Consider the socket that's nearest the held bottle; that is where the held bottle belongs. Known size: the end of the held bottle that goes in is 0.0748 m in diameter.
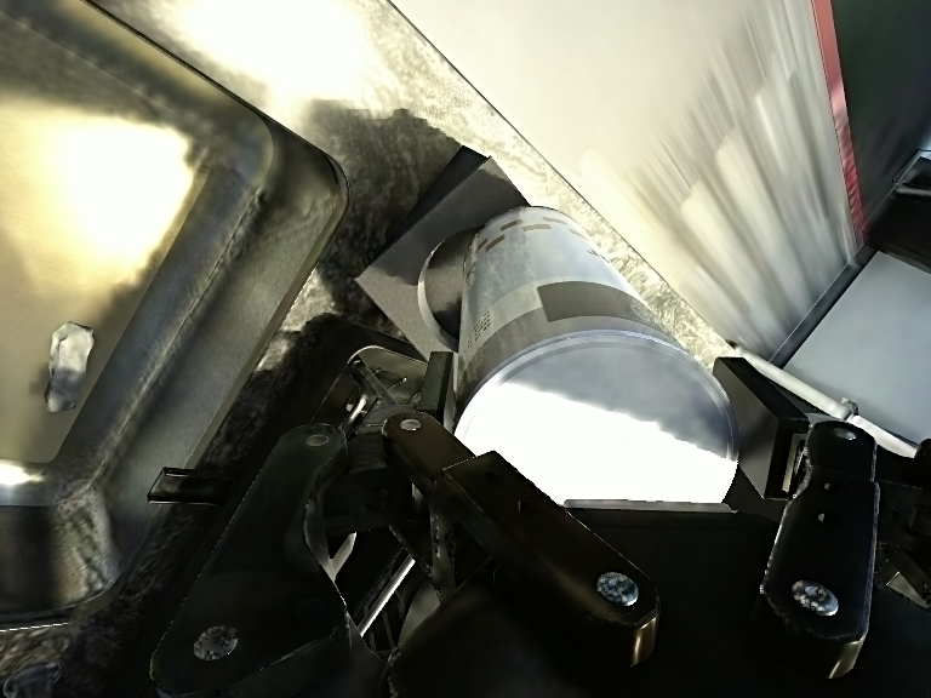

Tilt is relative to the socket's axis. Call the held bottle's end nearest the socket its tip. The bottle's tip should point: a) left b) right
b

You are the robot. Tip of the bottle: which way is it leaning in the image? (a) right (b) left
b

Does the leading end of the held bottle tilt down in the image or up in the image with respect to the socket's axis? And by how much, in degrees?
up, 8.3°

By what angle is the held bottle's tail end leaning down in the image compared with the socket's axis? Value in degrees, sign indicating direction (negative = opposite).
8.3

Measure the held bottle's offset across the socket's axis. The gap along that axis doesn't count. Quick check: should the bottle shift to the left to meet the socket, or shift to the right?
It should shift to the left.

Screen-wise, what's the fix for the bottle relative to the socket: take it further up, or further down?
Take it further down on the screen.

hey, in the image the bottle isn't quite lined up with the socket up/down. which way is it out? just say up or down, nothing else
up
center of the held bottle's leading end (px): (529, 273)
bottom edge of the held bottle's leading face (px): (526, 335)
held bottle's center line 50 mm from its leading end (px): (539, 303)
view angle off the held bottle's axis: 17.4°
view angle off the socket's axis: 10.6°
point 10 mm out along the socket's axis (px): (483, 298)
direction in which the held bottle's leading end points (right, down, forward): [0.01, -0.41, 0.91]

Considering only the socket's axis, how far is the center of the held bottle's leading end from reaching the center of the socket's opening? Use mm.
Hard to tell from nearly end-on: roughly 0 to 24 mm. A side view would help.
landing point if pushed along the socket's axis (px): (528, 269)
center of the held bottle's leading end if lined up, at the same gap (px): (482, 300)
